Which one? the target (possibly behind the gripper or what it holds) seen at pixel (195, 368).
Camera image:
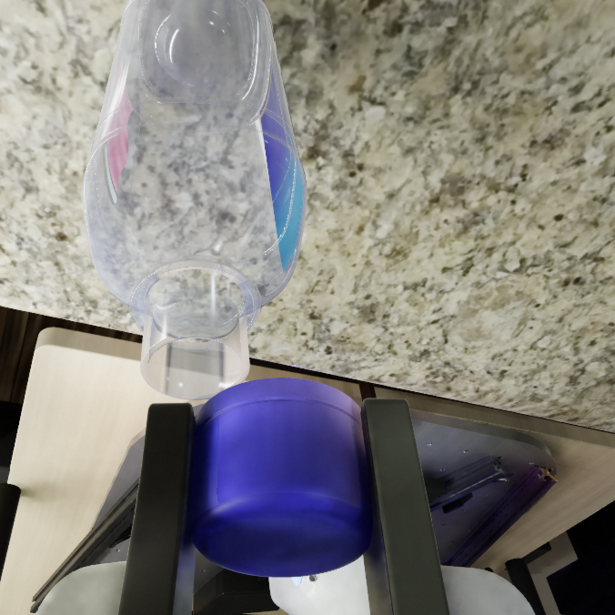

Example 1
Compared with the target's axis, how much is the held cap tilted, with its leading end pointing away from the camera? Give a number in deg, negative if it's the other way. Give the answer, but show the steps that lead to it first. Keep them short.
If it were straight, the held cap would be seen about 58° from end-on
It's seen about 57° from end-on
Its back end leans 58 - 57 = 1° closer to the camera, so its leading end points farther from the camera
Answer: +1
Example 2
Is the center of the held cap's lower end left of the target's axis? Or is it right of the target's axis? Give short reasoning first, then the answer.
Leading end at [279, 428], target at [195, 368]
Gap along the axis ≈ 26.9 mm
Pushed straight on, it lands at [268, 318]
Its miss has a component of 75.0 px right
Scale that way ≈ 4.5 px/mm
Offset = 75.0 / 4.5 = 16.7 mm
Answer: Right
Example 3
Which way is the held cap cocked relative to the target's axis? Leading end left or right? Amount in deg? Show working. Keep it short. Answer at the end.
Leading end at [279, 428]
20 mm back along its center line: [282, 537]
If it were straight, that would be at [290, 538]
The difference has a component of 7.6 px left
At about 6.31 px/mm, that's 7.6 / 6.31 = 1.2 mm
Its back end leans asin(1.2 / 20) = 3° that way, so its leading end points right
Answer: 3° right
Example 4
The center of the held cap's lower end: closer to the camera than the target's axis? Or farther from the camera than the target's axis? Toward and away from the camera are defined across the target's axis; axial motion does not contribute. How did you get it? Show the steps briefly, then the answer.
Leading end at [279, 428], target at [195, 368]
Gap along the axis ≈ 26.9 mm
Pushed straight on, it lands at [268, 318]
Its miss has a component of 47.2 px closer to the camera
Scale that way ≈ 2.9 px/mm
Offset = 47.2 / 2.9 = 16.3 mm
Answer: Closer
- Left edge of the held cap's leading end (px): [194, 427]
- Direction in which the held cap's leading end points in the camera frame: [0.01, -0.70, 0.72]
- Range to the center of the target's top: 14.2 cm
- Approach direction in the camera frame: [-0.05, -0.70, 0.71]
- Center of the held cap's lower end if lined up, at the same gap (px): [193, 476]
